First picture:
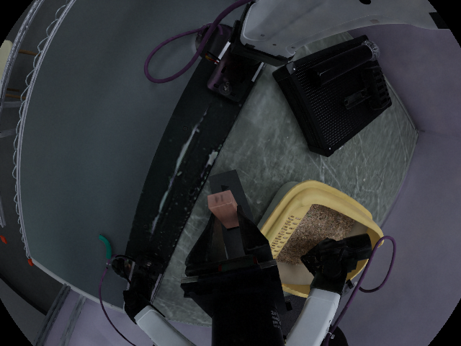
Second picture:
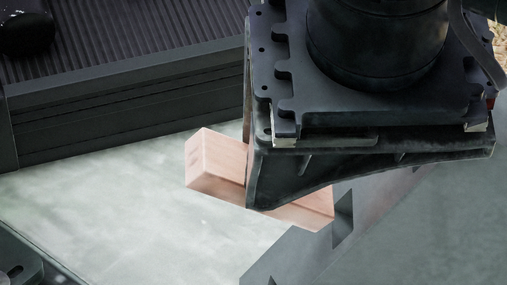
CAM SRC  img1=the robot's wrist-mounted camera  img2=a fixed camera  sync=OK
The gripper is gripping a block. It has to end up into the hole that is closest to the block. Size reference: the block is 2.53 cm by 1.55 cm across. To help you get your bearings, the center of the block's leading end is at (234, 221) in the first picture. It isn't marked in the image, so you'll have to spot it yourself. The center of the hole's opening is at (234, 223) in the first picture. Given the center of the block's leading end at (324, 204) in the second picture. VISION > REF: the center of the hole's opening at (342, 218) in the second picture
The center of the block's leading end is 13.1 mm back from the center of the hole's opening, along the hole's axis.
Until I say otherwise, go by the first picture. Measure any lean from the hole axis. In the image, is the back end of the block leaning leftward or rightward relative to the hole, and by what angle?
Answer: Leftward, 8°

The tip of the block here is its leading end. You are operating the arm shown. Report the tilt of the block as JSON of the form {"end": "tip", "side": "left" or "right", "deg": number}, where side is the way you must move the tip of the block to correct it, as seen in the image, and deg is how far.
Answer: {"end": "tip", "side": "left", "deg": 8}

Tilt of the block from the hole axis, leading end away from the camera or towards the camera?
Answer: Away

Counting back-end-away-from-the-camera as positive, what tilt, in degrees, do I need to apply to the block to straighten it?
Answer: 4 degrees

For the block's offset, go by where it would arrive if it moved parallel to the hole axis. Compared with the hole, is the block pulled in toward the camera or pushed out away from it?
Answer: Pulled in

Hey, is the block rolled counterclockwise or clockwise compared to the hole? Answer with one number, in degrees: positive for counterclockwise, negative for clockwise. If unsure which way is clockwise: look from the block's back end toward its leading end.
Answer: -6
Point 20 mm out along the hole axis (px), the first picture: (233, 217)
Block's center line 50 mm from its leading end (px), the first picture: (225, 208)
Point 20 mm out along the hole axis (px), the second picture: (307, 203)
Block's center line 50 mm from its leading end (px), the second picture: (239, 173)
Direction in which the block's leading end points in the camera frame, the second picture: [0.81, 0.31, 0.50]
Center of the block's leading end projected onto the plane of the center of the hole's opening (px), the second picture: (346, 214)
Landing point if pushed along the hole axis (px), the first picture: (235, 225)
